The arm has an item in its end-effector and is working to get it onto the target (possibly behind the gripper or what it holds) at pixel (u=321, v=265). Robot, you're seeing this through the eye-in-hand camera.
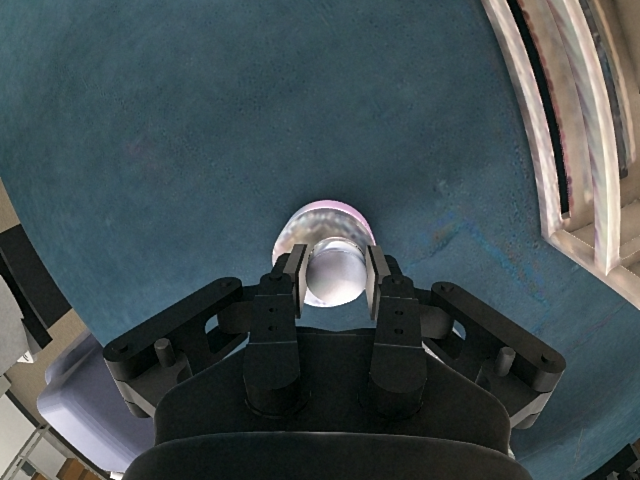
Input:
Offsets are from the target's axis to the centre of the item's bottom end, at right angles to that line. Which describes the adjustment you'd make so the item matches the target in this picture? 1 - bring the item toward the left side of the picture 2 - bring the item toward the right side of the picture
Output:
1

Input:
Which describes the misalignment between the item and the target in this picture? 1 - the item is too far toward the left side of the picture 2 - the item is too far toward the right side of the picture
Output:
2

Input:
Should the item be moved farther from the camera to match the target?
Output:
Yes
